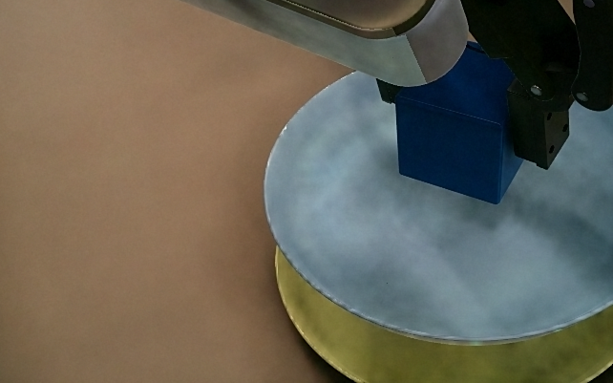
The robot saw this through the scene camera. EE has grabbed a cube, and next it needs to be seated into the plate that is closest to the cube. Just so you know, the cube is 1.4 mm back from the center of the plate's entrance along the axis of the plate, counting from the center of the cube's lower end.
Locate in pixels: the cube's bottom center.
(468, 156)
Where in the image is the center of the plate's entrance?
(459, 171)
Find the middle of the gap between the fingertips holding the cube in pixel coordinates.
(472, 123)
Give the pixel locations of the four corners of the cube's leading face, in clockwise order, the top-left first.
(441, 111), (537, 137), (498, 207), (397, 175)
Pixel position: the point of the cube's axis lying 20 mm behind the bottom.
(468, 125)
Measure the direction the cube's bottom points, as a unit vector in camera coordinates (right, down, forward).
[0.16, 0.72, 0.68]
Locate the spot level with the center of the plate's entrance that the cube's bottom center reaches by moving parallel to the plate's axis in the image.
(468, 158)
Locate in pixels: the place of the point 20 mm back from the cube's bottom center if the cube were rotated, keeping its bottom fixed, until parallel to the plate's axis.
(468, 125)
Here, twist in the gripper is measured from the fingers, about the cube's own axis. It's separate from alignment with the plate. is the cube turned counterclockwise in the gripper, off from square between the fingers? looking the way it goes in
yes
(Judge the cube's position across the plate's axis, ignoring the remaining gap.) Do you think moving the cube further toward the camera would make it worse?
No
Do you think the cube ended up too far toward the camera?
No
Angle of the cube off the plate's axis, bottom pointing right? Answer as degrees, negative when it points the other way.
+0.2
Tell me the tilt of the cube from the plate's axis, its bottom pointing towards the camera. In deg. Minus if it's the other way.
+0.5
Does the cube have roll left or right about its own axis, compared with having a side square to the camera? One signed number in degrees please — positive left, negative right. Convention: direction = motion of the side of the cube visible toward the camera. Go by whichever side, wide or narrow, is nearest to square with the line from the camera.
+22.0
